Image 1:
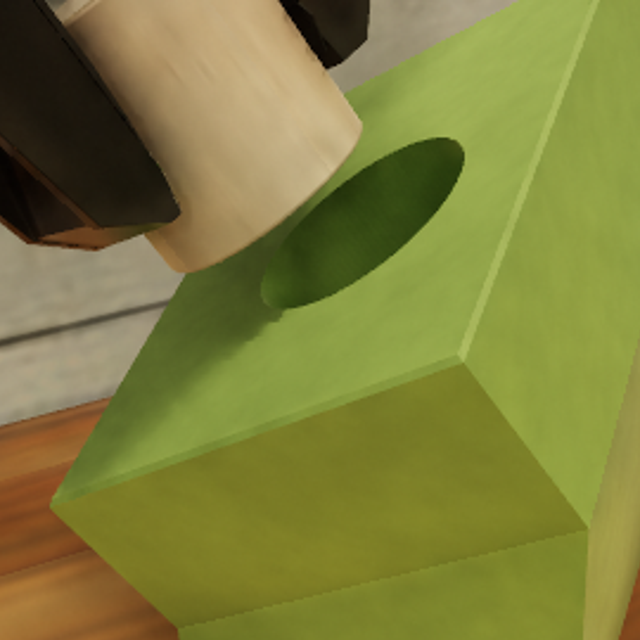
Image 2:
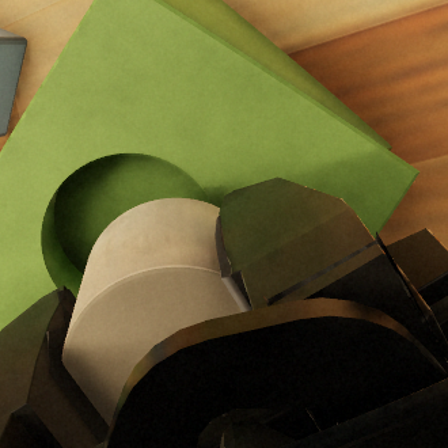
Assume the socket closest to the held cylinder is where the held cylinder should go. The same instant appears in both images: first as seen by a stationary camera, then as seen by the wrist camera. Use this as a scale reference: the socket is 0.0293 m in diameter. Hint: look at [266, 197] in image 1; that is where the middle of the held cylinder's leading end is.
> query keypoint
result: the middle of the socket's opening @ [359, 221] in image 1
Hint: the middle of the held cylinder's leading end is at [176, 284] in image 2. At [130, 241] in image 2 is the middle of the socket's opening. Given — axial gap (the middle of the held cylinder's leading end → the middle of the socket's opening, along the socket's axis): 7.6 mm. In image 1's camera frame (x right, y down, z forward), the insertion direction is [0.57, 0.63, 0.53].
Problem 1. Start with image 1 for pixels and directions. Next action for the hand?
Swing the held cylinder's rear end 4 deg nearer to the camera, pivoting on its leading end. Shift the held cylinder 6.9 mm to the right and 5.4 mm nearer to the camera. Then slide it straight in.
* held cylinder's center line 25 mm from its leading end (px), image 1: [129, 13]
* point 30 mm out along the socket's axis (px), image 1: [196, 5]
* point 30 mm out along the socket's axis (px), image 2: [123, 303]
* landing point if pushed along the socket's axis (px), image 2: [174, 269]
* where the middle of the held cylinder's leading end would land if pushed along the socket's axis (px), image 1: [305, 246]
